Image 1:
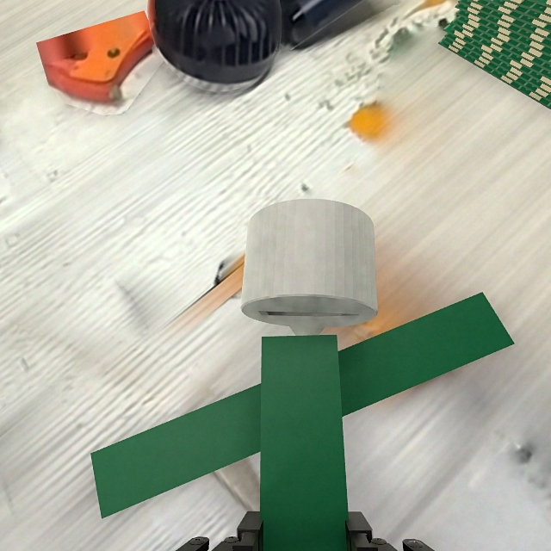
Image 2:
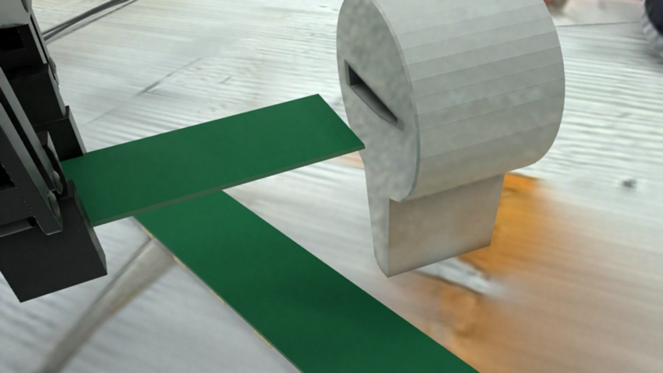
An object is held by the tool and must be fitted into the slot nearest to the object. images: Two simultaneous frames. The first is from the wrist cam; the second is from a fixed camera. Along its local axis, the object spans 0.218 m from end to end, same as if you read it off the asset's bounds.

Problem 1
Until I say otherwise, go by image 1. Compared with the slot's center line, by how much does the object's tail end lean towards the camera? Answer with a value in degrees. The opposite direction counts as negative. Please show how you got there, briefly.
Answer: Leading end at (299, 335)
50 mm back along its center line: (302, 473)
If it were straight, that would be at (295, 472)
The difference has a component of 0.2 px closer to the camera
At about 0.53 px/mm, that's 0.2 / 0.53 = 0.4 mm
Its tail end leans asin(0.4 / 50) = 0° that way
Final answer: 0
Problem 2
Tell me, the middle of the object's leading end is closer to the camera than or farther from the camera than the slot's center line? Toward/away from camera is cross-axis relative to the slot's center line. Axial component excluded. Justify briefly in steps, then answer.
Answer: Image 1: leading end at (299, 335), slot at (307, 314)
Image 2: leading end at (340, 122), slot at (371, 100)
Let g be the gap along the axis, d the offset away from image 1's camera, and s the offset to the right in image 1
s ≈ -3.3 mm
In image 1 it looks 8.7 mm out along the axis: 0.97 g + 0.23 d = 8.7
In image 2 it looks 3.7 mm across the axis (down is positive): 0.87 d + 0.5 s = 3.7
Solving: g = 7.5 mm, d = 6.1 mm
Final answer: Farther
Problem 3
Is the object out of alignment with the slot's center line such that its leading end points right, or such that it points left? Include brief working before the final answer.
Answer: Leading end at (299, 335)
50 mm back along its center line: (302, 473)
If it were straight, that would be at (295, 472)
The difference has a component of 7.7 px right
At about 2.77 px/mm, that's 7.7 / 2.77 = 2.8 mm
Its tail end leans asin(2.8 / 50) = 3° that way, so its leading end points left
Final answer: Left
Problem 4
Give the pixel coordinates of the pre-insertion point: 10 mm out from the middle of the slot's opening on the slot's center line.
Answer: (307, 339)
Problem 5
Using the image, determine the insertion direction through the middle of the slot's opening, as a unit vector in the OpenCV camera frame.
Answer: [0.05, -0.94, 0.33]
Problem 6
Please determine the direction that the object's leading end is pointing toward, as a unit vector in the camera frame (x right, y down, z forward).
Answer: [0.00, -0.94, 0.34]
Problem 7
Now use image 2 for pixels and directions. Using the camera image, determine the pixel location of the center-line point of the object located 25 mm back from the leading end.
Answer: (249, 146)
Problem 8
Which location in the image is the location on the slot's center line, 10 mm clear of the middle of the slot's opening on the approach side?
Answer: (334, 109)
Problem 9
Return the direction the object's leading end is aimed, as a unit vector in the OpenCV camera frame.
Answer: [0.92, -0.28, 0.26]
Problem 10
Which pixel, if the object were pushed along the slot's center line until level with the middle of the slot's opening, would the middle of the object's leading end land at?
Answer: (367, 115)
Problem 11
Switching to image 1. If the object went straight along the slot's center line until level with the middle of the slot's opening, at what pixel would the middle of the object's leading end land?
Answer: (299, 317)
